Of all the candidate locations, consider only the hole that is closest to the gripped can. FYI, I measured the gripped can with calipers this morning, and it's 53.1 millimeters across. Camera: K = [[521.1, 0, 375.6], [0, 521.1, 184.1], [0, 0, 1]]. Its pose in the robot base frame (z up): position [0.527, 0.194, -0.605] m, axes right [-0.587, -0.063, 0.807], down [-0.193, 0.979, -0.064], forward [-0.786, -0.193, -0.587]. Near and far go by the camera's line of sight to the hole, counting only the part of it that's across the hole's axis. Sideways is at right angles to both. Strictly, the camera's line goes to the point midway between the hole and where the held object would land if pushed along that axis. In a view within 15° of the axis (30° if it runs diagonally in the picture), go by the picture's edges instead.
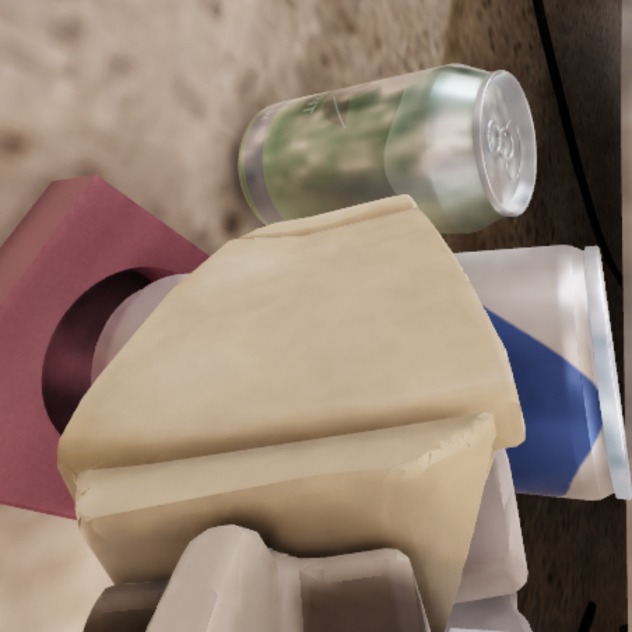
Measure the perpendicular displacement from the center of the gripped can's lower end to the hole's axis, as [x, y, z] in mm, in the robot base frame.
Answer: [2.3, -0.6, 0.0]

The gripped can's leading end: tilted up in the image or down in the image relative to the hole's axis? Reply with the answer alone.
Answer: Down

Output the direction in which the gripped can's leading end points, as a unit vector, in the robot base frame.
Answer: [0.21, 0.11, -0.97]

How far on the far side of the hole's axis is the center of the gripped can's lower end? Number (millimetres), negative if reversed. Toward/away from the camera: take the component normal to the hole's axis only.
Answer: 2.4

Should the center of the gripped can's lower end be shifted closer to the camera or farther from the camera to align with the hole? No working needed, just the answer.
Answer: Closer

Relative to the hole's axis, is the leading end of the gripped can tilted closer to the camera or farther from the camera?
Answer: Closer

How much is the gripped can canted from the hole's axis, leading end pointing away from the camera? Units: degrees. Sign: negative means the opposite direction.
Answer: -10
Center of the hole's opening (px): x=140, y=356
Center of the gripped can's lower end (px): x=156, y=360
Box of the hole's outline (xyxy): [41, 266, 214, 455]
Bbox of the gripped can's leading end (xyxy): [89, 284, 207, 443]
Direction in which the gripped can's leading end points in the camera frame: [-0.91, 0.13, 0.38]
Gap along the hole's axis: 5.4 mm
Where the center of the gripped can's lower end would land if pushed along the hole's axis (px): x=146, y=358
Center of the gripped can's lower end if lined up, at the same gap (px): x=149, y=359
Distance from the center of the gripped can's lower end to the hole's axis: 2.4 mm
